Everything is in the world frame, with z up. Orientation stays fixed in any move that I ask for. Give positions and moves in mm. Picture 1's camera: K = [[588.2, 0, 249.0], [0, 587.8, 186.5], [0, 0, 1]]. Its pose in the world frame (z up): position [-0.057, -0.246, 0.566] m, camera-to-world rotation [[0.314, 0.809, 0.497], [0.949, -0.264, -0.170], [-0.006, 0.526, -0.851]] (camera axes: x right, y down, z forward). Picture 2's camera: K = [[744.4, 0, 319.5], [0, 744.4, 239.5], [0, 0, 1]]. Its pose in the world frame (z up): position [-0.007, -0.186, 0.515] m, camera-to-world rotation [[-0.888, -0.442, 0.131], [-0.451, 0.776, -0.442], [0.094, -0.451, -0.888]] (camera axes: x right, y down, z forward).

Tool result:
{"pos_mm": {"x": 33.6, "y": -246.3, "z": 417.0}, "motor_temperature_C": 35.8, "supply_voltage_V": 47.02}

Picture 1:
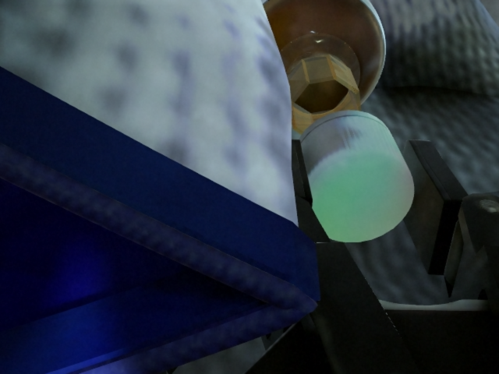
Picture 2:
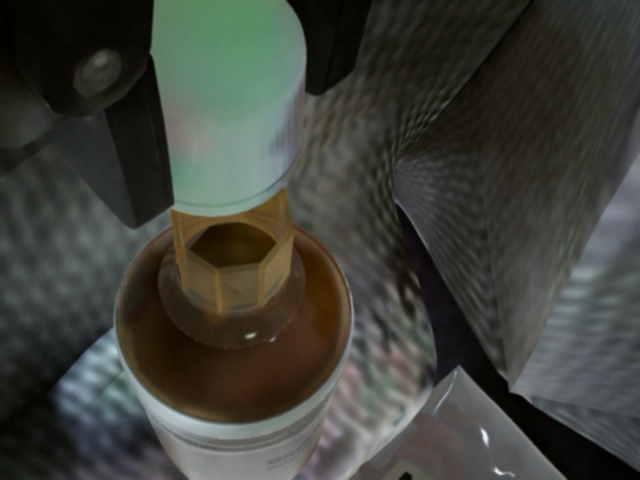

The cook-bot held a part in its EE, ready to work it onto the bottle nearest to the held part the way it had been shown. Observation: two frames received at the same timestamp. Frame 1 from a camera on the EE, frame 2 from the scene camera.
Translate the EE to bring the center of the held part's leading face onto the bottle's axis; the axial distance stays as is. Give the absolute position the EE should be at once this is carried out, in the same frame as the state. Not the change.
{"x": 31.4, "y": -248.1, "z": 417.0}
